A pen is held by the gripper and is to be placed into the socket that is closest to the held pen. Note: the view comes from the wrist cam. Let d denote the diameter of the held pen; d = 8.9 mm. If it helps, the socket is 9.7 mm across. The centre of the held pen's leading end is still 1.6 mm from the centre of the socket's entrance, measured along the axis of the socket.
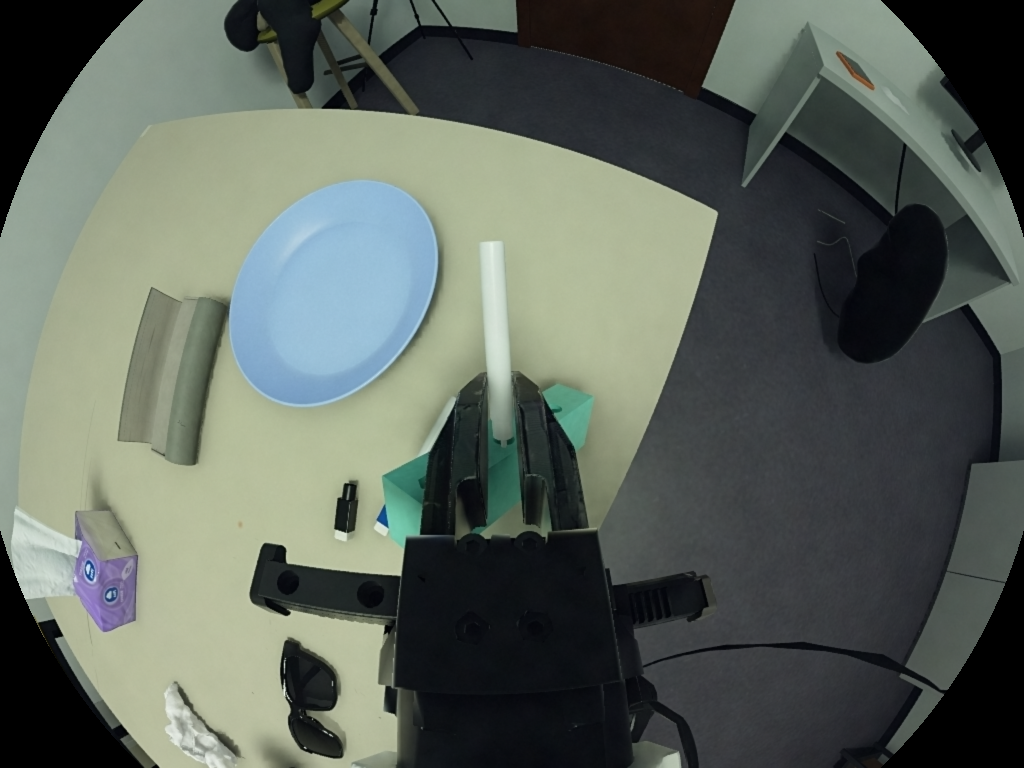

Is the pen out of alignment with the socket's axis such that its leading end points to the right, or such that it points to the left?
Right

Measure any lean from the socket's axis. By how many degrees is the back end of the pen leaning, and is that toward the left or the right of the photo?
8°, toward the left.

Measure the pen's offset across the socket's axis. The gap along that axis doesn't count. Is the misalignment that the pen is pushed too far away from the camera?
No
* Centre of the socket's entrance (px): (503, 438)
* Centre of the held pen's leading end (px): (504, 447)
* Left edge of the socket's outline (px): (491, 437)
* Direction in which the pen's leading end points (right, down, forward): [0.05, 0.93, 0.38]
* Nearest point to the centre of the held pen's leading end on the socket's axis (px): (503, 435)
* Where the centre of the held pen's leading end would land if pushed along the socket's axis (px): (503, 450)
